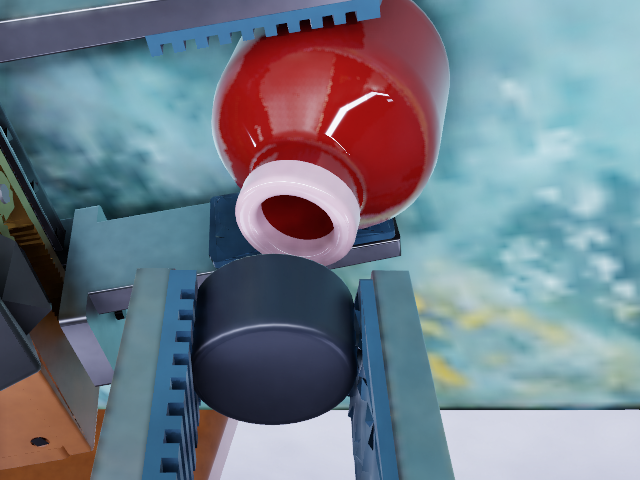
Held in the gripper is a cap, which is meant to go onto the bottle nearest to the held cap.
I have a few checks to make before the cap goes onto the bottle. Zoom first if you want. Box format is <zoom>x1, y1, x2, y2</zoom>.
<zoom>120, 80, 490, 450</zoom>
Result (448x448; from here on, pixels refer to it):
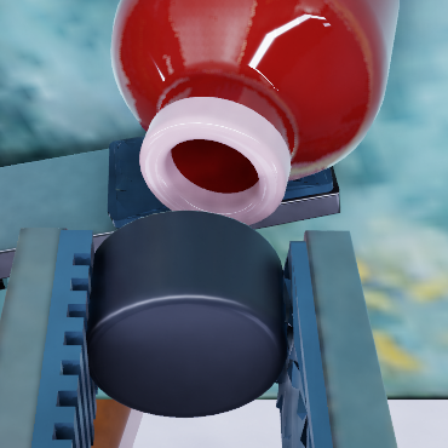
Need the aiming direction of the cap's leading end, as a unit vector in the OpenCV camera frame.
[-0.04, -0.68, 0.73]
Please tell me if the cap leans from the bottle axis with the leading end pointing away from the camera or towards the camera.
away
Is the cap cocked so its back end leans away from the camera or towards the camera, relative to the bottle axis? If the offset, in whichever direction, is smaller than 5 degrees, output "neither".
towards
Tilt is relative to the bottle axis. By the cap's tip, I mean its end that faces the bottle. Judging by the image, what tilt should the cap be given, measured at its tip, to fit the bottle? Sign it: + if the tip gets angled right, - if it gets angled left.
13°
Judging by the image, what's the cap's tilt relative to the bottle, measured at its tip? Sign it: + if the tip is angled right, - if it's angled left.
-13°
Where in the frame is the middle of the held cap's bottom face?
(186,278)
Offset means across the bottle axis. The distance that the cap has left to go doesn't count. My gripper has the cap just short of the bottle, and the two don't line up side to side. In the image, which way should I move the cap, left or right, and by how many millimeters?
Left, 1.2 mm
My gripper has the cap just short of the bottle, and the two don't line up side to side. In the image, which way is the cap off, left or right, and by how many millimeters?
Right, 1.2 mm
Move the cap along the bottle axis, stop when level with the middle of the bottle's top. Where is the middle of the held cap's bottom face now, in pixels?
(215,188)
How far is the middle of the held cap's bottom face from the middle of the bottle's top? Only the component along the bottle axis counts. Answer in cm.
1.70 cm
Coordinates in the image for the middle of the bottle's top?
(209,179)
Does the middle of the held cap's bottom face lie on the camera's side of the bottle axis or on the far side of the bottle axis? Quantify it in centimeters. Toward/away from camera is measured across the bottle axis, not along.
far side, 0.15 cm
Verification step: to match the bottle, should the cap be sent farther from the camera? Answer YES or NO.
NO
